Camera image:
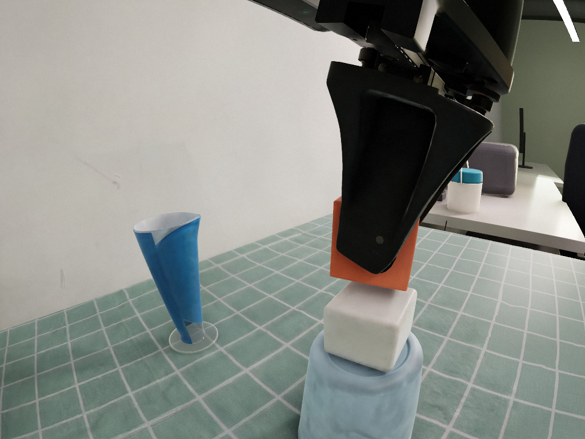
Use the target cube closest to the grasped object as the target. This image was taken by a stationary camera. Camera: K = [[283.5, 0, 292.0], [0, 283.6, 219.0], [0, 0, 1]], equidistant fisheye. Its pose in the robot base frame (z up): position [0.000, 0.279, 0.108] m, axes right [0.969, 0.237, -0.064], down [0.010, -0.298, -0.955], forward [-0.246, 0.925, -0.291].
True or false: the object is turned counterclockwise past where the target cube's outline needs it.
True
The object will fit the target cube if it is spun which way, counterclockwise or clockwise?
clockwise
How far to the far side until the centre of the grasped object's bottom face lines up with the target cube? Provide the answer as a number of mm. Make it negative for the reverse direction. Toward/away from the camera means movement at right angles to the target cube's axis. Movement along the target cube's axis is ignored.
-17
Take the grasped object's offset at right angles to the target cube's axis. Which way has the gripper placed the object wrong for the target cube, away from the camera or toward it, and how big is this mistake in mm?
Away from the camera, 17 mm.
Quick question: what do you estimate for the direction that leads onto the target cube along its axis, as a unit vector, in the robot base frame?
[0.00, 0.00, -1.00]
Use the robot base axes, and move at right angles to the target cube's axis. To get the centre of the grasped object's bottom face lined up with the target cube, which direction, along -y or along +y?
-y
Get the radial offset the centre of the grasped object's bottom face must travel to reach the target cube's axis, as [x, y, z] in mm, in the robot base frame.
[-0.4, -16.6, 0.0]
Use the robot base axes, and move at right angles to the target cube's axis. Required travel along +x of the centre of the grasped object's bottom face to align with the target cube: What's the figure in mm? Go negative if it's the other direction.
0
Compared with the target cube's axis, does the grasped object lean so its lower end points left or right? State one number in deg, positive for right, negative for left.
-4
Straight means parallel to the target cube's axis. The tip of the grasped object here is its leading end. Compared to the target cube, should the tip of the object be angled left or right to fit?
Right.
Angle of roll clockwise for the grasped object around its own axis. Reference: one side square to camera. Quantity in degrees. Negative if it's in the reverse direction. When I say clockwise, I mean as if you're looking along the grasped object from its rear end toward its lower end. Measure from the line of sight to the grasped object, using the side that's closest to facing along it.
7
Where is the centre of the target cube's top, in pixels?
[373, 297]
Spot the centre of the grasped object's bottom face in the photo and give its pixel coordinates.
[374, 267]
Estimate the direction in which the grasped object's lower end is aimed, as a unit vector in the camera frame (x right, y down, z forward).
[0.00, 0.95, 0.32]
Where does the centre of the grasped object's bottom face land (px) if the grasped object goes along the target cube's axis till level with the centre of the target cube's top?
[373, 279]
